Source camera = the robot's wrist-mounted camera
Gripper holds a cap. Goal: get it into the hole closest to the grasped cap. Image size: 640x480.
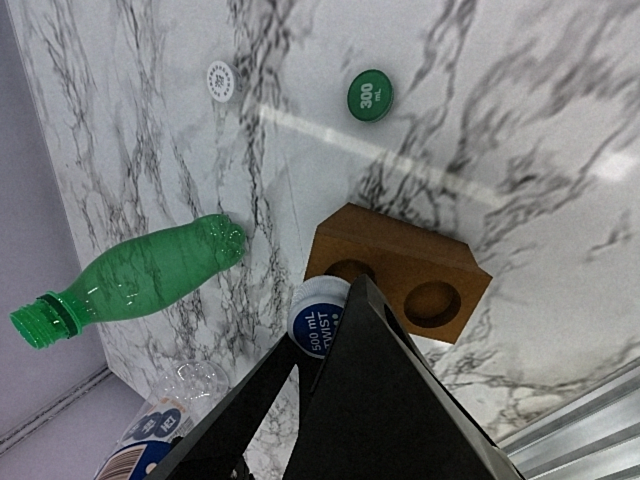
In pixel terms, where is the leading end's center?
(326, 305)
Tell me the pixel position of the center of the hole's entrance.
(349, 284)
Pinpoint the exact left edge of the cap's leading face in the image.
(292, 306)
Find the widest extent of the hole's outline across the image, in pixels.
56
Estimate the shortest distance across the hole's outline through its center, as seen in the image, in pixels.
49
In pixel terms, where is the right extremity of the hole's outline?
(377, 284)
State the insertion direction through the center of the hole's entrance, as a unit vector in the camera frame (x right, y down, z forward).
[0.07, -0.32, 0.94]
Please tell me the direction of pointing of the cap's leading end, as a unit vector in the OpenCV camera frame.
[0.06, -0.33, 0.94]
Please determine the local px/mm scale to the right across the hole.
1.7
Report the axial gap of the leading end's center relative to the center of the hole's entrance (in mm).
30.4
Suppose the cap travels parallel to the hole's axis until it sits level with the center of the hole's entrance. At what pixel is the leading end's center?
(328, 274)
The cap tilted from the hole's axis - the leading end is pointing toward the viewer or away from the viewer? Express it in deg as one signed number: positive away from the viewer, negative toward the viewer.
0
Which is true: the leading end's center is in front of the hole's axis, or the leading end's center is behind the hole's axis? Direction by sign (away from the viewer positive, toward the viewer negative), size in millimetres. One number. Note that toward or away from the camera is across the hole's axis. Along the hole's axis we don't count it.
-7.1
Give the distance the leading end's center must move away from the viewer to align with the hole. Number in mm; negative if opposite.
7.1
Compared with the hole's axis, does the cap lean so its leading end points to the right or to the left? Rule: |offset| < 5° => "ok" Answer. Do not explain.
ok
